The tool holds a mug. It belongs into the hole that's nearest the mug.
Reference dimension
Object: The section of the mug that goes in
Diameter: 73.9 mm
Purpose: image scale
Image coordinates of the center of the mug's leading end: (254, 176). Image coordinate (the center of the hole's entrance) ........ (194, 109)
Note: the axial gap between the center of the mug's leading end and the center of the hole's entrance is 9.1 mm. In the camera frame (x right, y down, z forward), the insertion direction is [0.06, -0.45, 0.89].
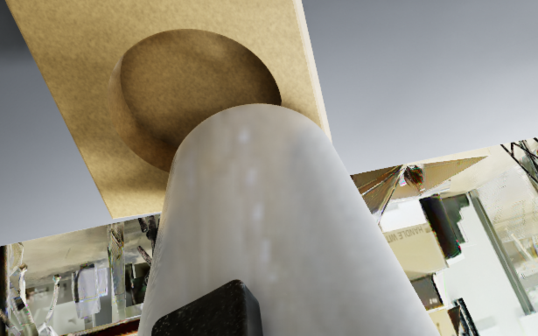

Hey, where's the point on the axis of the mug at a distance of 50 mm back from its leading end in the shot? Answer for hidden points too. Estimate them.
(268, 262)
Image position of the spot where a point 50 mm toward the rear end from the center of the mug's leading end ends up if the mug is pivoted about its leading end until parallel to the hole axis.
(245, 273)
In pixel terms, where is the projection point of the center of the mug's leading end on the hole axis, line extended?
(190, 121)
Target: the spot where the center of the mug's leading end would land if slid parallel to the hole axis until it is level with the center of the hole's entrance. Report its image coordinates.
(255, 162)
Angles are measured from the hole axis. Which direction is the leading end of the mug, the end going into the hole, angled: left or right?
left
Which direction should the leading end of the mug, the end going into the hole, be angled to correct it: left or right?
right
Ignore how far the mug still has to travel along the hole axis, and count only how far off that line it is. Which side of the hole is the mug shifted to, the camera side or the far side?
The far side, 22.0 mm.
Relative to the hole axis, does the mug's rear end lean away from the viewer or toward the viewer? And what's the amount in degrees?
toward, 7 degrees
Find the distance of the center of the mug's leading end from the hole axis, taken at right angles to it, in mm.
37.8 mm
